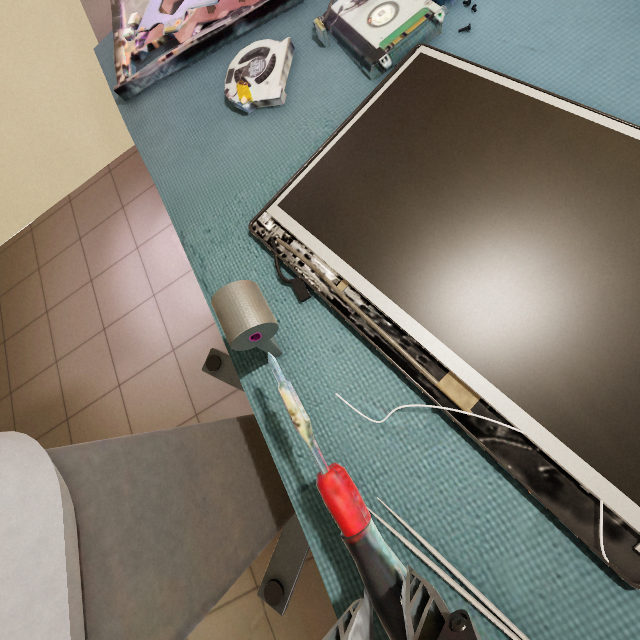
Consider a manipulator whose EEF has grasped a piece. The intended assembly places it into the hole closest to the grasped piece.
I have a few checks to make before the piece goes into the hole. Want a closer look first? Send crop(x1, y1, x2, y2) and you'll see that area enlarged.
crop(220, 310, 320, 410)
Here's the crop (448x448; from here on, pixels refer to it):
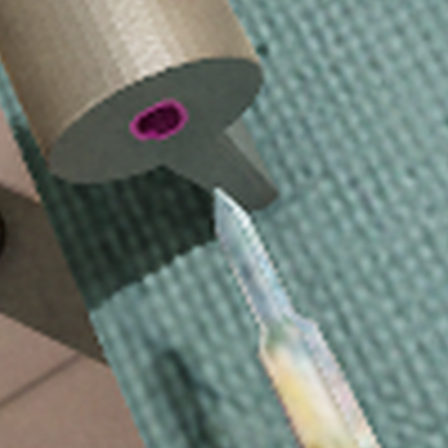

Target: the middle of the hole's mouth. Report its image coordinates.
(160,121)

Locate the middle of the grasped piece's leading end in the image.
(214,190)

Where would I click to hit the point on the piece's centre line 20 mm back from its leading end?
(289,321)

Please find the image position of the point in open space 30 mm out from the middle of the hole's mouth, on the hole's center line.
(257,321)

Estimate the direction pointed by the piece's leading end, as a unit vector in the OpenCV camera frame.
[-0.53, -0.82, 0.22]

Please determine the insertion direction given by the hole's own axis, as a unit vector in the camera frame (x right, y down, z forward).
[-0.48, -0.81, 0.34]

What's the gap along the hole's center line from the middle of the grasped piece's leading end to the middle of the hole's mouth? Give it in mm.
10.7 mm

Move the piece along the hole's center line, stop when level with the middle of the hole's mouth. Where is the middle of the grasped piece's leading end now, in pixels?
(181,123)

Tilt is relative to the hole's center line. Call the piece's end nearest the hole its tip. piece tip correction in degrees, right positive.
4

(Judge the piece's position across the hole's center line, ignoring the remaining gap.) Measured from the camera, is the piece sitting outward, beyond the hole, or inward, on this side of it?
Outward

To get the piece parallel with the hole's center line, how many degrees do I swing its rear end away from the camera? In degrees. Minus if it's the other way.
-6

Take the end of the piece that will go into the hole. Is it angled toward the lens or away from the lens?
Toward the lens

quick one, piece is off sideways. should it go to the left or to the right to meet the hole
to the left

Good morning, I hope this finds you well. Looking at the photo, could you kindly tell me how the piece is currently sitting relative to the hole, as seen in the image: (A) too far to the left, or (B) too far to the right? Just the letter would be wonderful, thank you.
B
